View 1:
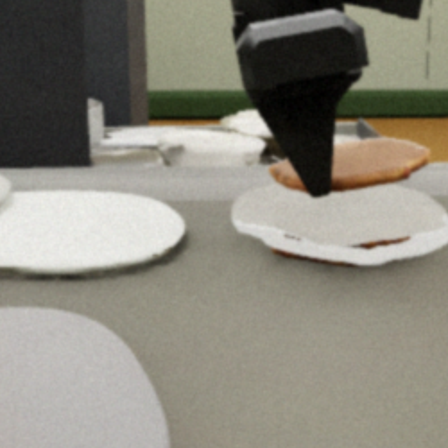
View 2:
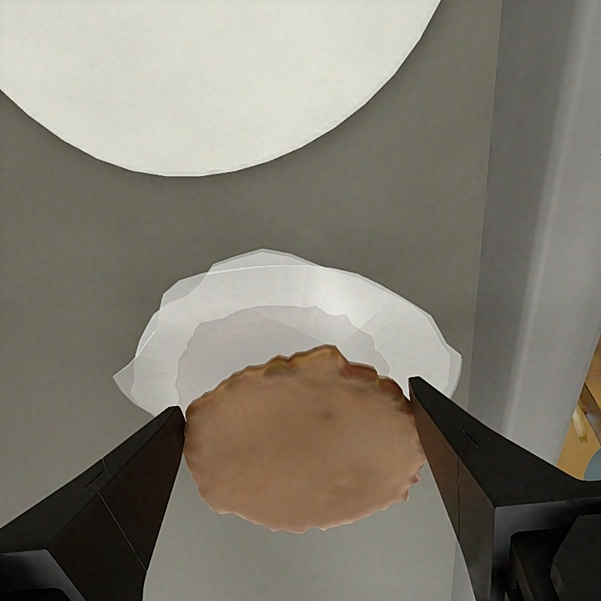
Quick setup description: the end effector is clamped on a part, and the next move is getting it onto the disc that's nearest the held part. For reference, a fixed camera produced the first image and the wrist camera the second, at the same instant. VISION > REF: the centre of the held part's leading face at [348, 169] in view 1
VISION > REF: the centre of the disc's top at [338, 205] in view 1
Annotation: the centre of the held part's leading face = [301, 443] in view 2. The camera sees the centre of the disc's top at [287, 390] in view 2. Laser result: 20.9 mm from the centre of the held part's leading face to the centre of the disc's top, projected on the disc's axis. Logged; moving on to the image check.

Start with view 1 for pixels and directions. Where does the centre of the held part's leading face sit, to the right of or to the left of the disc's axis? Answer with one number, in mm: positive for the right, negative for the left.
+5.4
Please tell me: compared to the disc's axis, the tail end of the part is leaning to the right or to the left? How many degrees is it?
9.8 deg left
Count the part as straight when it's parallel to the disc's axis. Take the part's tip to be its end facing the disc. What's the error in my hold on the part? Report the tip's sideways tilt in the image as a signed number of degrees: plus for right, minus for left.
9.8°
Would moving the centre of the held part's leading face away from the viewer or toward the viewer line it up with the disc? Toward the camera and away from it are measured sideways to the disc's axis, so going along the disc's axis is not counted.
toward
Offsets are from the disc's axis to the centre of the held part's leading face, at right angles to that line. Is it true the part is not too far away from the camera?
No
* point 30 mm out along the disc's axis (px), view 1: [340, 157]
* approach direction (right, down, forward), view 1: [-0.01, 0.97, 0.23]
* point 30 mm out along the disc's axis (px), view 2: [286, 458]
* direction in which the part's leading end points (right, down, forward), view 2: [0.01, -0.55, 0.84]
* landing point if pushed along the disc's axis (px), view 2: [301, 398]
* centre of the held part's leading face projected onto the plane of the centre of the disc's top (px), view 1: [347, 202]
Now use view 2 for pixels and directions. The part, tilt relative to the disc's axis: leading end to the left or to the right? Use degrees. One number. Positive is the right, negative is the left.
+0.8
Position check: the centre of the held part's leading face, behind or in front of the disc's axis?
behind
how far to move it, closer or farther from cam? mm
closer, 5.2 mm
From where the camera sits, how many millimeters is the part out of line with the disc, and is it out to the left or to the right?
5.8 mm, to the right
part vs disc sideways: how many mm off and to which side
5.8 mm, right
